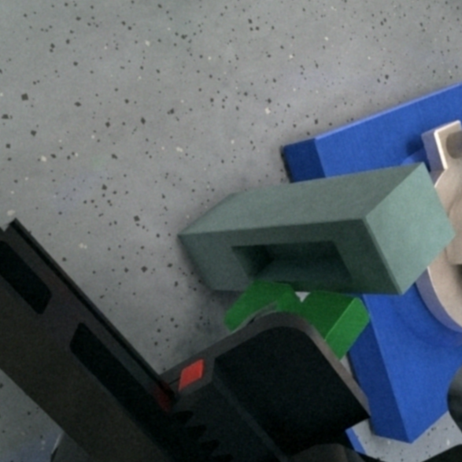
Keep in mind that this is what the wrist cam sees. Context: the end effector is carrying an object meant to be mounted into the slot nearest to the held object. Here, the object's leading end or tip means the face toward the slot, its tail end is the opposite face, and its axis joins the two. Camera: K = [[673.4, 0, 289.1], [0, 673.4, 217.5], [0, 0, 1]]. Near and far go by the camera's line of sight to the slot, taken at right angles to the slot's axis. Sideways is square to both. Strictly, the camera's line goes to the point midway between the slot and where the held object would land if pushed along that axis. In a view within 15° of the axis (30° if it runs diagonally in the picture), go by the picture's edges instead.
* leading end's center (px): (310, 296)
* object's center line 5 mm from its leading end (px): (301, 307)
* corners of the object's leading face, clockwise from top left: (256, 276), (357, 294), (372, 318), (271, 297)
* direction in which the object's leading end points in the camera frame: [0.59, -0.66, 0.47]
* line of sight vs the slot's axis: 57.9 degrees
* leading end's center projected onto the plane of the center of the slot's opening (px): (315, 291)
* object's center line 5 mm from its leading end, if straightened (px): (300, 305)
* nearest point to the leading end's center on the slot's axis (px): (282, 266)

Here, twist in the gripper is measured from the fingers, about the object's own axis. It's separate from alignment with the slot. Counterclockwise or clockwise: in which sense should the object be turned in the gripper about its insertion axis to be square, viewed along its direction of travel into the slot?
Counterclockwise

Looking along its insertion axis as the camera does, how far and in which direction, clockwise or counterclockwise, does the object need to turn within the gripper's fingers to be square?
It needs to turn 6.0° counterclockwise in the fingers.

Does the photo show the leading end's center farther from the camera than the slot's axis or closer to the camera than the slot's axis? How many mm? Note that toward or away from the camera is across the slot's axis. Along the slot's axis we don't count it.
0.4 mm closer

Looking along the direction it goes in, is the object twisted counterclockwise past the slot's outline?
No.

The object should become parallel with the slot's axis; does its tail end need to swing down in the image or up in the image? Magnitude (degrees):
6.4 degrees up

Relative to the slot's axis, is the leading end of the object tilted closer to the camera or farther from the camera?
closer

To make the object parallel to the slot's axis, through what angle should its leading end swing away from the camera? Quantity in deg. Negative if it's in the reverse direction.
6.8
